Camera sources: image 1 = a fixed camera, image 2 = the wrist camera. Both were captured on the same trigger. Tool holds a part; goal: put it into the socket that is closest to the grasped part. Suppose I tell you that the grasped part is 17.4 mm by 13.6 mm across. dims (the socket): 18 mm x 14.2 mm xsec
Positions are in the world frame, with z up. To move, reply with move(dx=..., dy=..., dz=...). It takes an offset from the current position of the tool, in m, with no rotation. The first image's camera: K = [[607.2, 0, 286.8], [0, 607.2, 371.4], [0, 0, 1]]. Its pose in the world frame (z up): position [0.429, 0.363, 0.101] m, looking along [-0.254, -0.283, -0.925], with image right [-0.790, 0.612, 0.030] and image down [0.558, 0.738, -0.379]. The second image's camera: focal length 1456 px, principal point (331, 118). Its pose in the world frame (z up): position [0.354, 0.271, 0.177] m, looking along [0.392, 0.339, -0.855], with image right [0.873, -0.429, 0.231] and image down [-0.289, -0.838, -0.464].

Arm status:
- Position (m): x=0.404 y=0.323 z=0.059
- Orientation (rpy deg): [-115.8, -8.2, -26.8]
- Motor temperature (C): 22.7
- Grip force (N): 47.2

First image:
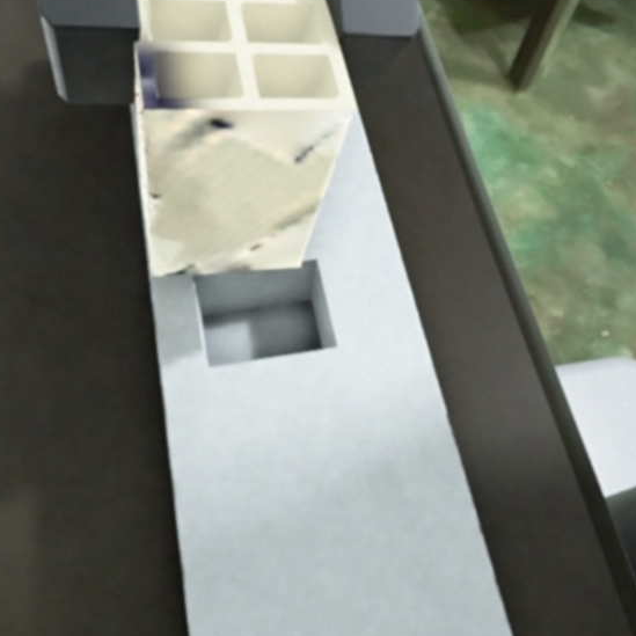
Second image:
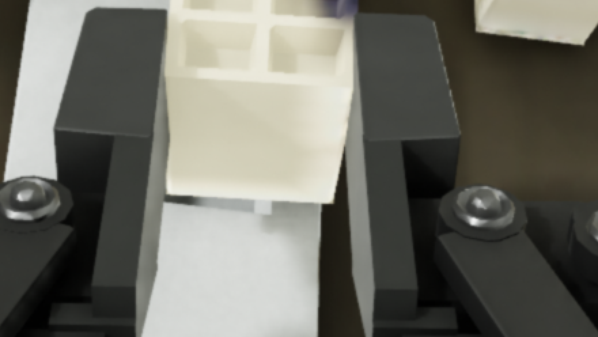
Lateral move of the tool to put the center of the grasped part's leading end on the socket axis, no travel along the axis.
move(dx=-0.001, dy=0.007, dz=0.000)
